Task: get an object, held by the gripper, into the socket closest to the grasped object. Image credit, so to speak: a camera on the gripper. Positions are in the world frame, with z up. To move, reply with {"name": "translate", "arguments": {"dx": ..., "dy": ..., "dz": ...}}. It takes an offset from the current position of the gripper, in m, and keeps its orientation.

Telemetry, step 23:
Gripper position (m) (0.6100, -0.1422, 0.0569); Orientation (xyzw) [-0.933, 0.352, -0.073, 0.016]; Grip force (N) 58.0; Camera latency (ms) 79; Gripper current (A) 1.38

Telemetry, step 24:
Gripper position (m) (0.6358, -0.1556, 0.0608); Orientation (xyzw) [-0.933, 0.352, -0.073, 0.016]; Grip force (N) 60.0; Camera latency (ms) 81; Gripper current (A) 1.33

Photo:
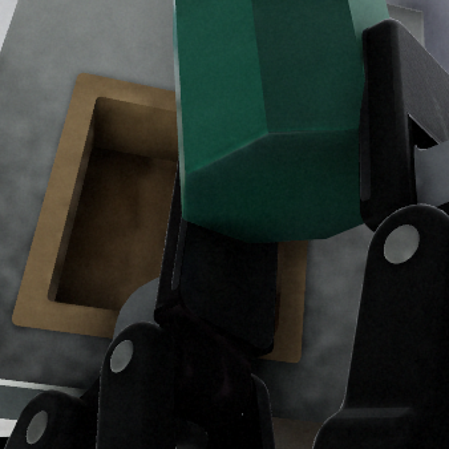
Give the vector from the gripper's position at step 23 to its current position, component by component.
(0.0258, -0.0134, 0.0039)
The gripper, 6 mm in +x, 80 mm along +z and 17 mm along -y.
{"name": "translate", "arguments": {"dx": 0.0060, "dy": -0.0170, "dz": 0.0800}}
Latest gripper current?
1.33 A
